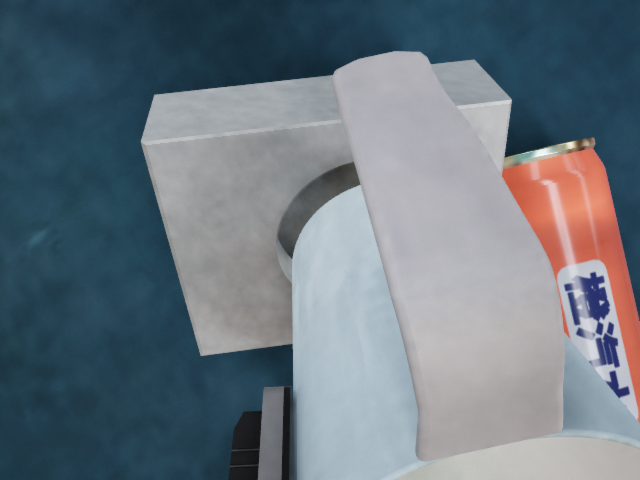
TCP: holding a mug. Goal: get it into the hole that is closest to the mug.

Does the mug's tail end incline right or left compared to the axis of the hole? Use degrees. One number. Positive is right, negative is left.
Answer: 1
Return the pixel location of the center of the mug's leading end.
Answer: (381, 256)
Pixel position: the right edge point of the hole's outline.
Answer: (457, 212)
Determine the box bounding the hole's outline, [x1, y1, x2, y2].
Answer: [276, 159, 458, 308]
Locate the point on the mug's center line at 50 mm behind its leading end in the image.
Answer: (420, 362)
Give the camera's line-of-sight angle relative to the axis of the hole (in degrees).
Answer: 38 degrees
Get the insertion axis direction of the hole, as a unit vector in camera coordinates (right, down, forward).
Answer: [-0.11, -0.59, 0.80]
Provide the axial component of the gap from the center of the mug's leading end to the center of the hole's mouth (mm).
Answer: 9.8 mm
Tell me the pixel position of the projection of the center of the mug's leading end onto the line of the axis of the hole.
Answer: (373, 257)
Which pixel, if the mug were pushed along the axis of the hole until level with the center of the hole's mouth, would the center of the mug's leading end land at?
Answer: (376, 239)
